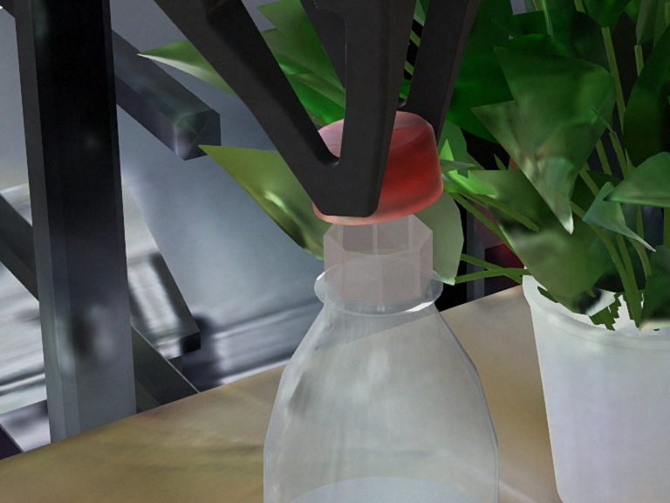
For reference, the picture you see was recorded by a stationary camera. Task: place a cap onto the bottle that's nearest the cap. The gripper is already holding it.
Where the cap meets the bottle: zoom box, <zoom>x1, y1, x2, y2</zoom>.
<zoom>310, 110, 490, 290</zoom>
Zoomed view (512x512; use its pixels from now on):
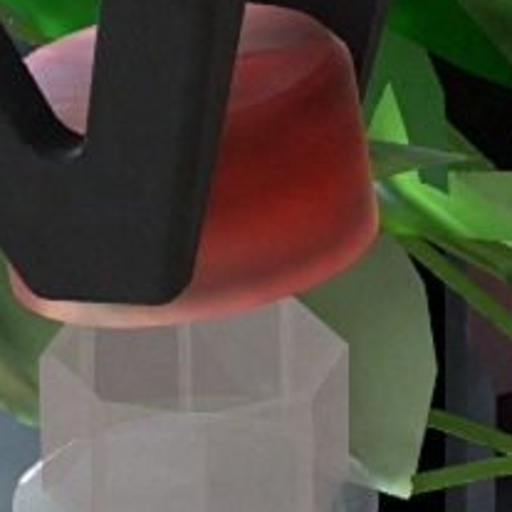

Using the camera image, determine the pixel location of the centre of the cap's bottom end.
[194, 249]

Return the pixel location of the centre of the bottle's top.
[194, 350]

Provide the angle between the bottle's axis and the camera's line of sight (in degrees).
63°

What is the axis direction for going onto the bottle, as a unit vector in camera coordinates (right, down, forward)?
[0.02, 0.89, 0.46]

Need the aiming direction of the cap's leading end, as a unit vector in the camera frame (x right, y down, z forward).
[0.18, 0.90, 0.39]

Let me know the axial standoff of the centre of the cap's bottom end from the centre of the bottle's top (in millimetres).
10 mm

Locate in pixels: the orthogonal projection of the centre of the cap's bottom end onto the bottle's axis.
[193, 248]

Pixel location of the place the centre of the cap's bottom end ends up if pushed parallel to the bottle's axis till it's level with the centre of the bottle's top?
[196, 351]

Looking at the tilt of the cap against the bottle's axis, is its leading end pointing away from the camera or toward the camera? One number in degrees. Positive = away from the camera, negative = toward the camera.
-4

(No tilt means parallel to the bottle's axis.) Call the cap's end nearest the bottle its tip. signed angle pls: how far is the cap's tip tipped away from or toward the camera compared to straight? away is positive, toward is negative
-4°

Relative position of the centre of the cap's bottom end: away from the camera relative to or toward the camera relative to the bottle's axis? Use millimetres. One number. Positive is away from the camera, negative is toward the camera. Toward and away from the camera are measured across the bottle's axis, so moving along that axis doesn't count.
0

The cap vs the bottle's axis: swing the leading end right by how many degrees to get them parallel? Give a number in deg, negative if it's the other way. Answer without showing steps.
-9

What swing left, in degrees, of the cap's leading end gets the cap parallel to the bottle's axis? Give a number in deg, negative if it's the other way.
9

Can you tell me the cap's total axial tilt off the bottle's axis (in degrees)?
10°
